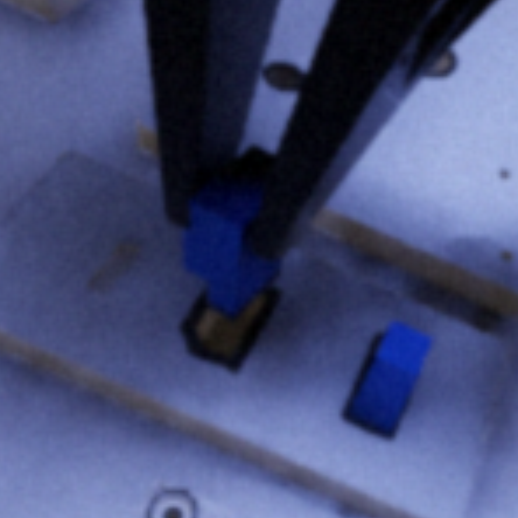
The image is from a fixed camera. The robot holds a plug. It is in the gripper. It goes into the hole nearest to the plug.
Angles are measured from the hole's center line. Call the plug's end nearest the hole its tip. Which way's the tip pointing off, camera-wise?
Toward the camera.

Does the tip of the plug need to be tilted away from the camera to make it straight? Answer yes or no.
yes

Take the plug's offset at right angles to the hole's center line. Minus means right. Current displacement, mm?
-1.6 mm
